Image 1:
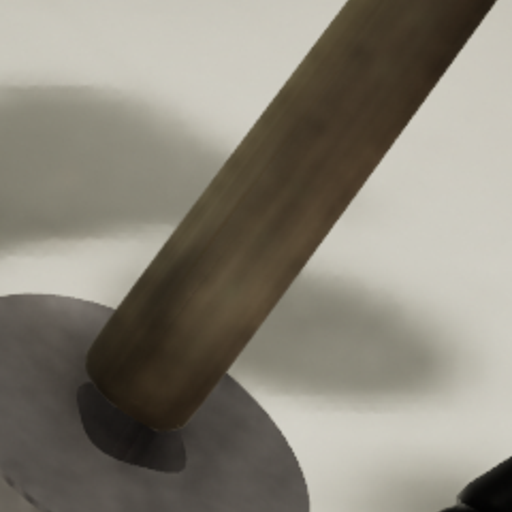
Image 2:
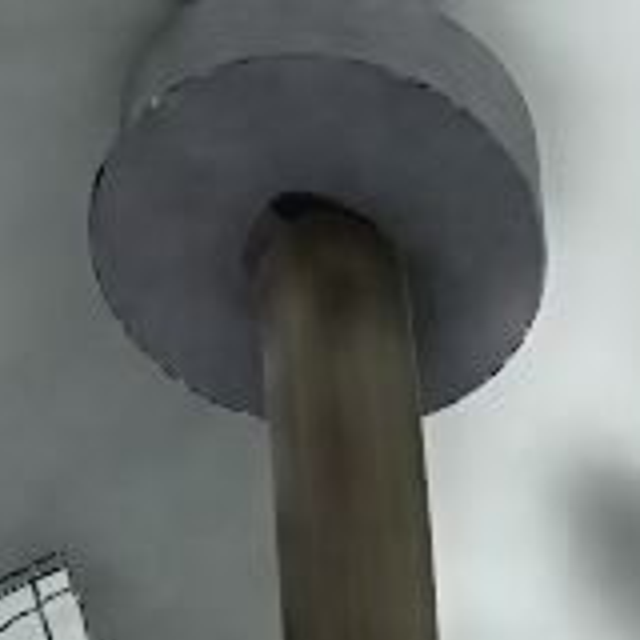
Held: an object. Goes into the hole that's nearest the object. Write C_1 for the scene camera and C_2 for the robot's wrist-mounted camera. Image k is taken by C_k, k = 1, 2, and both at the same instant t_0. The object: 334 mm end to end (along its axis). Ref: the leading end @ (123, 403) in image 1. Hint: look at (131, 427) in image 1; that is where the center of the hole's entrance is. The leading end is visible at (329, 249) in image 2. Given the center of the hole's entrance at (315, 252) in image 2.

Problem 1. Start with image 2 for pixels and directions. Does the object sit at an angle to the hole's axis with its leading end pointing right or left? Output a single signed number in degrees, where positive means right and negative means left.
-11
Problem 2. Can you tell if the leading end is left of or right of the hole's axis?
right
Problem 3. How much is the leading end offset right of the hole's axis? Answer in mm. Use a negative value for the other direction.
1.9
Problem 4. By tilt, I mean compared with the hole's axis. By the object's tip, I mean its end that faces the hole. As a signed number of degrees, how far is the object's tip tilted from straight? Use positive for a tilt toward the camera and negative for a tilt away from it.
+18°
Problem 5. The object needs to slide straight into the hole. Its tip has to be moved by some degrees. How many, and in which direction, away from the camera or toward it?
18 degrees, away from the camera.
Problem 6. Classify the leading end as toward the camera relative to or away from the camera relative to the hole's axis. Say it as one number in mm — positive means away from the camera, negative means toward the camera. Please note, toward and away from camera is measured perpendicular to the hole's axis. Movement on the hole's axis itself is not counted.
-2.6
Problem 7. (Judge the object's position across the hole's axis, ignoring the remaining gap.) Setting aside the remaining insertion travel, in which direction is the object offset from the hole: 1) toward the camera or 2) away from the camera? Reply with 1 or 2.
1
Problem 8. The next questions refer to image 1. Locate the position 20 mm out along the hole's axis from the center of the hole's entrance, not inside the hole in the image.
(187, 337)
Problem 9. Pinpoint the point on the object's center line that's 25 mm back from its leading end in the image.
(213, 282)
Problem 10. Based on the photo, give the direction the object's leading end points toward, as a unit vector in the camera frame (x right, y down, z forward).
[-0.59, 0.79, 0.12]
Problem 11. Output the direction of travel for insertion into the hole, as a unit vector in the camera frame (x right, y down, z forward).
[-0.48, 0.75, 0.46]
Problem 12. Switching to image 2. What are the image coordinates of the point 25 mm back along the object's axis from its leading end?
(339, 361)
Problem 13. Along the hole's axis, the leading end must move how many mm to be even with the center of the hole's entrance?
3.3 mm
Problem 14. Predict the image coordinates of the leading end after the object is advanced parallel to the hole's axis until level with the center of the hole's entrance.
(330, 241)
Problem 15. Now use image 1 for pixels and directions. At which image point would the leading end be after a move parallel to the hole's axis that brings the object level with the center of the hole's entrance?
(114, 418)
